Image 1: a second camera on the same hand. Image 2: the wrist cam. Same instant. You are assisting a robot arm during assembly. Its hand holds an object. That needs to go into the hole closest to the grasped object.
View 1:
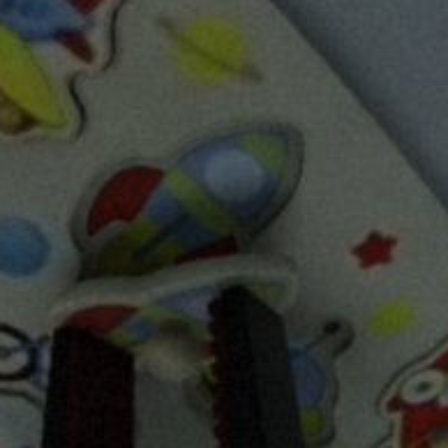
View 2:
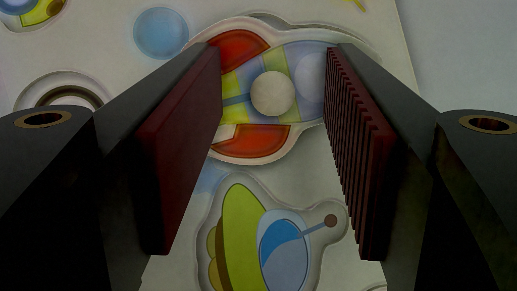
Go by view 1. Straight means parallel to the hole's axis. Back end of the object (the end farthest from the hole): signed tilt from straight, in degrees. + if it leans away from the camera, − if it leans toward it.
25°

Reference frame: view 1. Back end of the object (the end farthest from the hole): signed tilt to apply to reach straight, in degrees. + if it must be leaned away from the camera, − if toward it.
-25°

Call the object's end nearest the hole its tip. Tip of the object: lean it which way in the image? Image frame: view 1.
Right

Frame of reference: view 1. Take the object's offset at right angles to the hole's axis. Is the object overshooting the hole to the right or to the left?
left

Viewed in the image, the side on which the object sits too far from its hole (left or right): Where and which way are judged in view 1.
Left

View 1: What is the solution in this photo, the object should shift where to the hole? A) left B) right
B

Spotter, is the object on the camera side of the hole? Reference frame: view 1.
No

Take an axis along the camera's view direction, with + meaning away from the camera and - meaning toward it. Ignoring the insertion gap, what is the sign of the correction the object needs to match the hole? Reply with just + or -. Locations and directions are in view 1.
-

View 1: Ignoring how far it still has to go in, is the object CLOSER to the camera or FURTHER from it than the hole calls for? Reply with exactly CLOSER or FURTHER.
FURTHER
